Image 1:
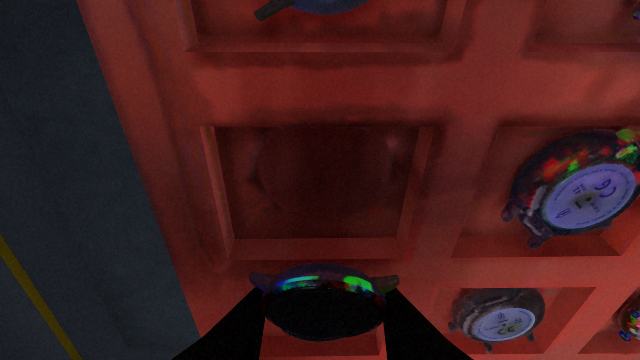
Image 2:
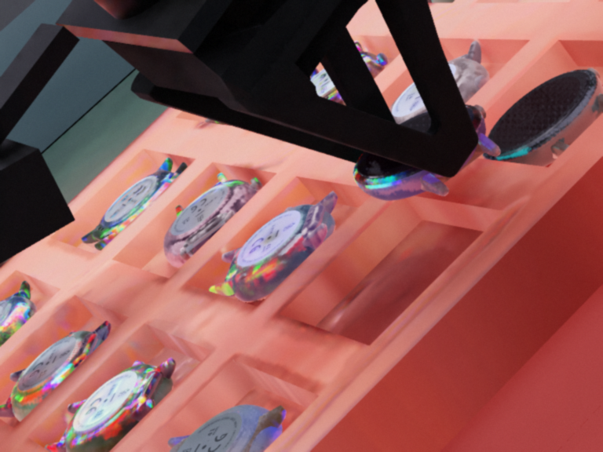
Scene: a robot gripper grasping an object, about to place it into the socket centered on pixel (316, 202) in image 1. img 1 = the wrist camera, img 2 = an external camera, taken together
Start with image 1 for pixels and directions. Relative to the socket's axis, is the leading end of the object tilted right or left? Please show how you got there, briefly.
Leading end at (324,286)
10 mm back along its center line: (323,314)
If it were straight, that would be at (325,311)
The difference has a component of 2.0 px left
At about 2.96 px/mm, that's 2.0 / 2.96 = 0.7 mm
Its rear end leans asin(0.7 / 10) = 4° that way, so its leading end points right
Answer: right
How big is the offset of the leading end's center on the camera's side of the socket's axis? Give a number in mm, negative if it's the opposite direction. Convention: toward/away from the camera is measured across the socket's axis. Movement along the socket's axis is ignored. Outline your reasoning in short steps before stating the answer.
Image 1: leading end at (324,286), socket at (316,202)
Image 2: leading end at (430,170), socket at (387,265)
Let g be the gap along the axis, d the offset away from image 1's camera, and s the offset to the right in image 1
s ≈ 2.3 mm
In image 1 it looks 30.3 mm out along the axis: 0.62 g + 0.79 d - 0.01 s = 30.3
In image 2 it looks 14.0 mm out along the axis: 0.93 g + 0.1 d + 0.36 s = 14.0
Solving: g = 11.0 mm, d = 29.8 mm
Answer: -29.8
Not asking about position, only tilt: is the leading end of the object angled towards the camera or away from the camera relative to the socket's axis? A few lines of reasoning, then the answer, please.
If it were straight, the object would be seen about 53° from end-on
It's seen about 62° from end-on
Its rear end leans 62 - 53 = 9° away from the camera, so its leading end points towards the camera
Answer: towards
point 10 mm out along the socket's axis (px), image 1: (316,222)
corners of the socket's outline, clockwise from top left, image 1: (197,124), (435,126), (403,259), (227,259)
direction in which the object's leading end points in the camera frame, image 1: [0.05, -0.69, 0.73]
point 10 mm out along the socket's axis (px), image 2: (367,241)
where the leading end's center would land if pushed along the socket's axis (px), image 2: (451,196)
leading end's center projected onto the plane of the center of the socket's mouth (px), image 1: (323,263)
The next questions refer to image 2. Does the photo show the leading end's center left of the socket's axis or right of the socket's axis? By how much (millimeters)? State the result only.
right, 28.0 mm
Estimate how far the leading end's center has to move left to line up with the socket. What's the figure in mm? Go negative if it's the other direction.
28.0
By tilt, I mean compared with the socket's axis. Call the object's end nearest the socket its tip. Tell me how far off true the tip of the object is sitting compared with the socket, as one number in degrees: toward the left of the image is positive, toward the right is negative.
10°
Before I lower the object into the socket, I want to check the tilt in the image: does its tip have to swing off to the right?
Yes
